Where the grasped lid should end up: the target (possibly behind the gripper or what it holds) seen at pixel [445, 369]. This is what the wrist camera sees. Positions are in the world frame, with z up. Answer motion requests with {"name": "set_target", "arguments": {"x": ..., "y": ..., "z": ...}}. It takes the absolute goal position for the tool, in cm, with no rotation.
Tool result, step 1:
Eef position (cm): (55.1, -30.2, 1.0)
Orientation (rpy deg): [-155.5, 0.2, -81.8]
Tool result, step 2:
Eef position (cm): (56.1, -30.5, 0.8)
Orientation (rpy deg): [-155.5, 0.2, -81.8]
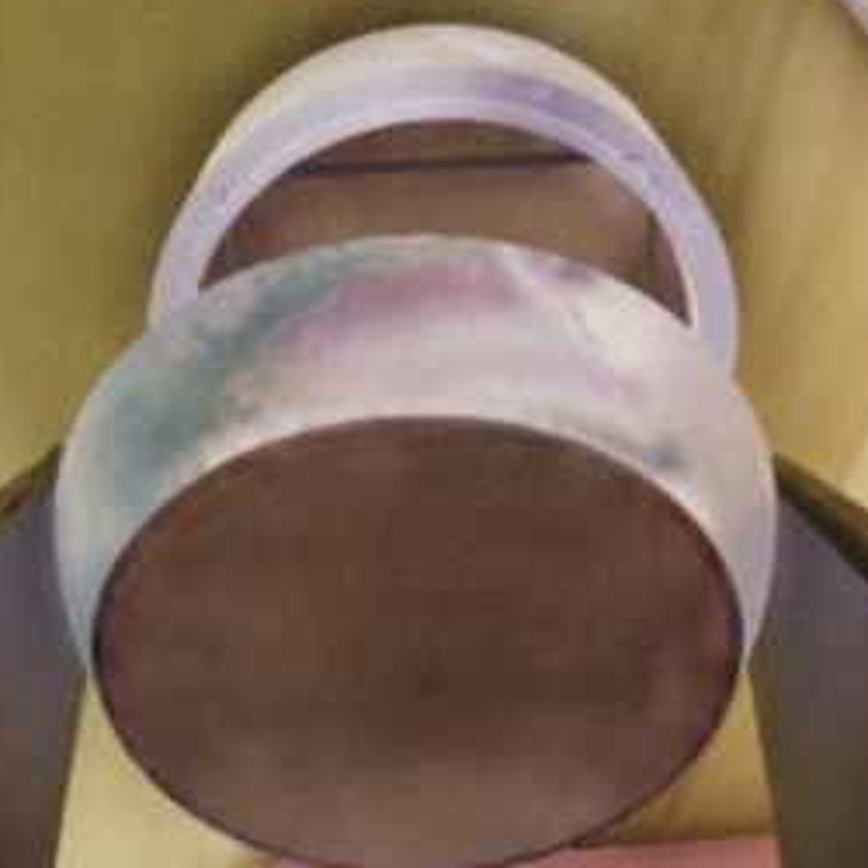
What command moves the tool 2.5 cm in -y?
{"name": "set_target", "arguments": {"x": 56.1, "y": -33.0, "z": 0.8}}

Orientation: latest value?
[-155.5, 0.2, -81.8]
